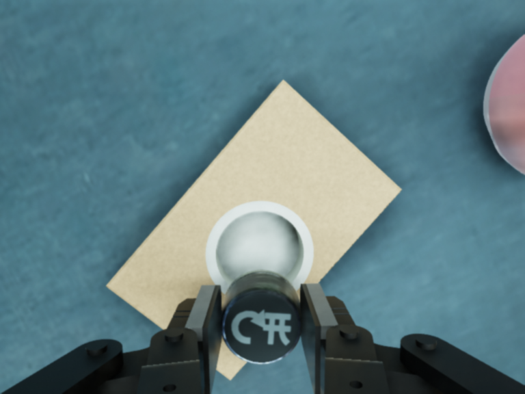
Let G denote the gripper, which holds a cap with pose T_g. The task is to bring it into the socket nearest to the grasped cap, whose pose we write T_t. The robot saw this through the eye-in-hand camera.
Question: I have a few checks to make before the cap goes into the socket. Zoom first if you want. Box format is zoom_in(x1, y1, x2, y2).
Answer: zoom_in(120, 134, 380, 394)
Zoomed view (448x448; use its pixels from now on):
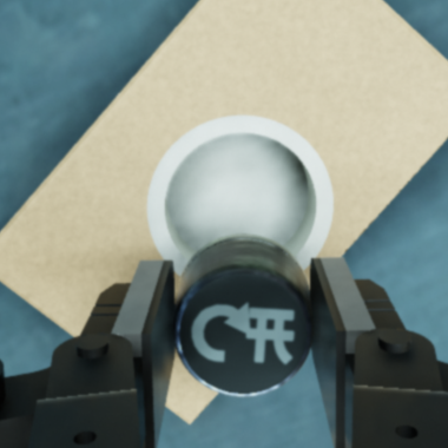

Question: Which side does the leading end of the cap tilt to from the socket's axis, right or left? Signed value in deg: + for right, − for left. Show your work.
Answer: Leading end at (243, 296)
10 mm back along its center line: (243, 315)
If it were straight, that would be at (246, 315)
The difference has a component of 3.6 px left
At about 4.61 px/mm, that's 3.6 / 4.61 = 0.8 mm
Its rear end leans asin(0.8 / 10) = 5° that way, so its leading end points right
=> 5

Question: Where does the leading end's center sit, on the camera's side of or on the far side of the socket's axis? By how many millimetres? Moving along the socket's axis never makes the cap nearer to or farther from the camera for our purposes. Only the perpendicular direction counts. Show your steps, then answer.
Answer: Leading end at (243, 296), socket at (241, 207)
Gap along the axis ≈ 2.9 mm
Pushed straight in, it lands at (242, 291)
Its miss has a component of 82.3 px away from the camera
Scale that way ≈ 4.1 px/mm
Offset = 82.3 / 4.1 = 20.1 mm
=> Far side, 20.1 mm

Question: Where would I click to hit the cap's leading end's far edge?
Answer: (256, 357)

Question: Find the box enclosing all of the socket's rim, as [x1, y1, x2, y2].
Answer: [164, 132, 316, 280]

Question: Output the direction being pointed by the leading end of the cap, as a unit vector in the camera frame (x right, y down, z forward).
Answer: [0.00, -0.15, 0.99]
